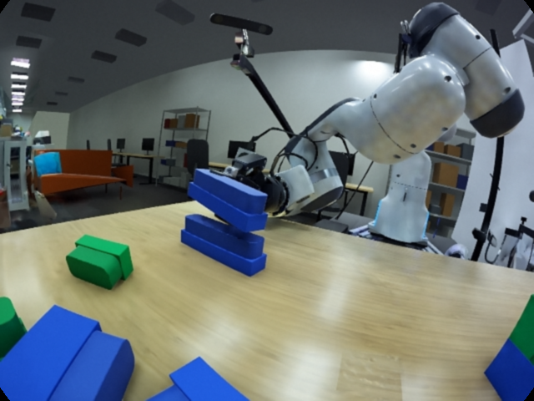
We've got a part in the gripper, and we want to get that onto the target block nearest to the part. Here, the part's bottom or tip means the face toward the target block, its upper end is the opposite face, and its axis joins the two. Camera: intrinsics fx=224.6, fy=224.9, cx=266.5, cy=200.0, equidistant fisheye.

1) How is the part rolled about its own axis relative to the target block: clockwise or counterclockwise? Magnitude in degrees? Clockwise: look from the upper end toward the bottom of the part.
clockwise, 9°
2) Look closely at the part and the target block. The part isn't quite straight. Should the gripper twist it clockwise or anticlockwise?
anticlockwise
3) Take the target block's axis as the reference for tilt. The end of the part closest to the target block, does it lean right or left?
It leans left.
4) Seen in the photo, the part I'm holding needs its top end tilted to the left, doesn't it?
Yes
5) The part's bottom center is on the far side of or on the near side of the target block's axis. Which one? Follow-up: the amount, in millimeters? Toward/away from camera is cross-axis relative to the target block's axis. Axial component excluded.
Can't tell exactly from this view: probably between 3 mm to the far side and 20 mm to the far side. A closer look or another angle would help.
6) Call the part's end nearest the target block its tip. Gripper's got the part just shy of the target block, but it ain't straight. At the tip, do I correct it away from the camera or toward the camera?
Toward
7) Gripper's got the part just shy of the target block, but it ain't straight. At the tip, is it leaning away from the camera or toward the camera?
Away
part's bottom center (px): (221, 210)
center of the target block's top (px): (220, 226)
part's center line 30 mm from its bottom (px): (225, 187)
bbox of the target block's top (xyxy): [185, 214, 264, 242]
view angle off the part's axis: 72°
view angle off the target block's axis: 72°
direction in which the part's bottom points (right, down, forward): [-0.24, 0.94, 0.23]
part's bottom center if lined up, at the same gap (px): (221, 211)
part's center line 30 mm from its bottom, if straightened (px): (223, 186)
